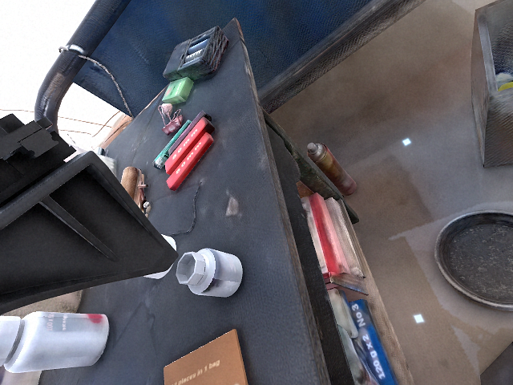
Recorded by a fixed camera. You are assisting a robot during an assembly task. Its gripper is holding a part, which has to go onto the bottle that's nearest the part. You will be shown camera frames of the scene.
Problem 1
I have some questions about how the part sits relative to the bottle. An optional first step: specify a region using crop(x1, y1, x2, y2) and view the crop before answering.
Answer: crop(130, 210, 230, 310)
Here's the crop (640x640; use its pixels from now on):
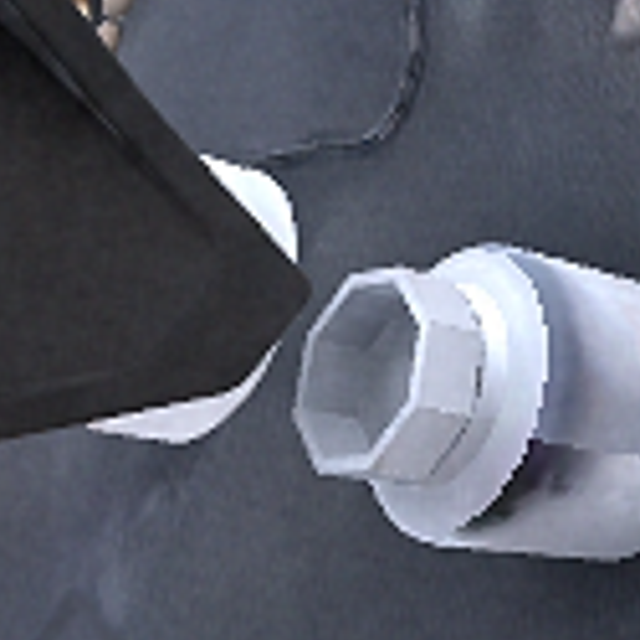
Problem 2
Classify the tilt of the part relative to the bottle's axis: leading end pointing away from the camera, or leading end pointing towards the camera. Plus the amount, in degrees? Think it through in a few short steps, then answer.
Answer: If it were straight, the part would be seen about 58° from end-on
It's seen about 59° from end-on
Its tail end leans 59 - 58 = 1° away from the camera, so its leading end points towards the camera
So: towards, 1°
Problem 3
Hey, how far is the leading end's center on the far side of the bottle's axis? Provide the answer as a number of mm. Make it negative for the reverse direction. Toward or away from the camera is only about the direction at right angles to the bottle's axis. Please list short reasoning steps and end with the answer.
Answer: Leading end at [223, 305], bottle at [359, 368]
Gap along the axis ≈ 13.3 mm
Pushed straight on, it lands at [328, 328]
Its miss has a component of 39.9 px away from the camera
Scale that way ≈ 5.55 px/mm
Offset = 39.9 / 5.55 = 7.2 mm
So: 7.2
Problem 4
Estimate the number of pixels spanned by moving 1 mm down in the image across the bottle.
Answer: 10.1
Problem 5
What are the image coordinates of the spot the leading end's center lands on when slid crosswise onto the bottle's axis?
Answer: [251, 346]
